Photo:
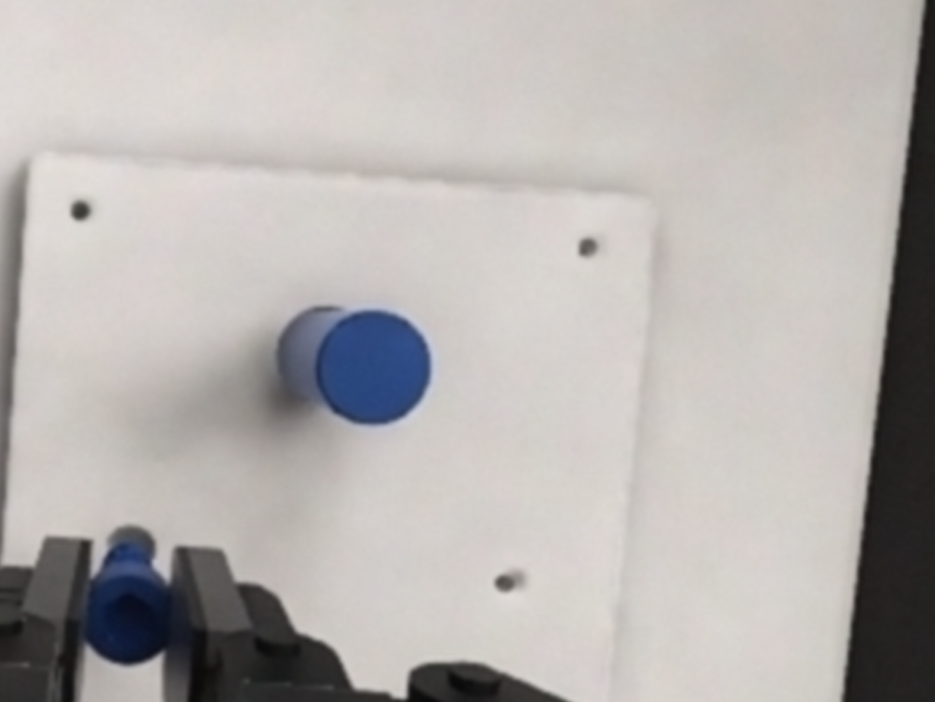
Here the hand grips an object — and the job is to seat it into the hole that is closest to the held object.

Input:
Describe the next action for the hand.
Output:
Move the object 1.5 mm down in the image. Then guide it straight in.
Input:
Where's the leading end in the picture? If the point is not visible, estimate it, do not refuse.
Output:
[127, 567]
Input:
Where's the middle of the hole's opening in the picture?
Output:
[130, 550]
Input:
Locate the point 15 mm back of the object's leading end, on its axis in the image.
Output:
[127, 593]
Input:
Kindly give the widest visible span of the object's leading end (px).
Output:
51
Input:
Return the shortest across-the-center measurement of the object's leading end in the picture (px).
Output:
49
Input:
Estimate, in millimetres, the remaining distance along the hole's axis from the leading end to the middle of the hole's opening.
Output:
Hard to tell from nearly end-on: probably 6 to 27 mm. A side view would help.
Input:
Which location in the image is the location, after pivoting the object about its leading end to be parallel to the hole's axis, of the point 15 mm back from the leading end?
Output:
[126, 590]
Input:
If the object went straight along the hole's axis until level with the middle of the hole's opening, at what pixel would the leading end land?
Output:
[127, 542]
